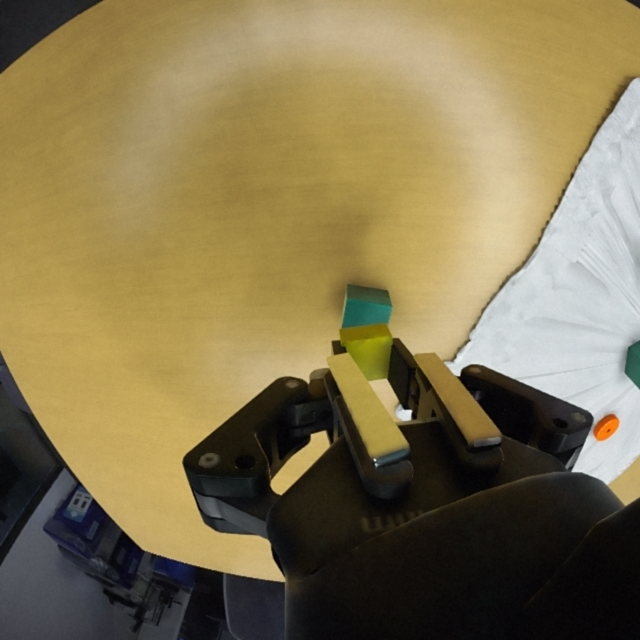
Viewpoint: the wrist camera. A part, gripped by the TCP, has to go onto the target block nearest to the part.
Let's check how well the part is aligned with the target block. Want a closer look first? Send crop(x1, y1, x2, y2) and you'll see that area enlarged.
crop(310, 280, 440, 410)
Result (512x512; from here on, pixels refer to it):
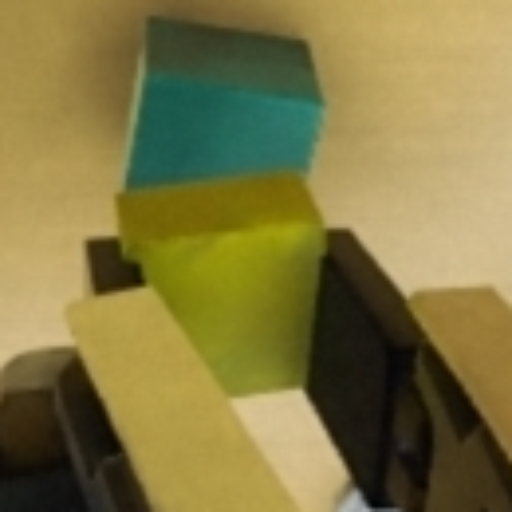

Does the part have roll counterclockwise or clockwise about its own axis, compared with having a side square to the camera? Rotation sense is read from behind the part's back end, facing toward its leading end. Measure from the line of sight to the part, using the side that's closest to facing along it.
clockwise

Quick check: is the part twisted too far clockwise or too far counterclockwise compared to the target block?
counterclockwise

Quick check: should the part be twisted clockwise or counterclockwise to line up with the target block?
clockwise

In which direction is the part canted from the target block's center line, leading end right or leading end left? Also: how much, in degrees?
8° left

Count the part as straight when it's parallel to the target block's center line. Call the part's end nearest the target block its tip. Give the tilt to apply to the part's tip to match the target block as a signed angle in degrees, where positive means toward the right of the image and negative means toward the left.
+8°

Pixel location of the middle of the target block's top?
(220, 166)

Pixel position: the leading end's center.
(213, 261)

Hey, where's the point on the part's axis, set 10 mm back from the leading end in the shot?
(224, 299)

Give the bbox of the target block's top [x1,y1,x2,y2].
[117, 74, 327, 252]

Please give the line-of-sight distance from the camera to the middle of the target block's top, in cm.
20.5 cm

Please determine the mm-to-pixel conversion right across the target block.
6.2

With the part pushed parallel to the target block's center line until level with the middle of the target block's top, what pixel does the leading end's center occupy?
(207, 160)
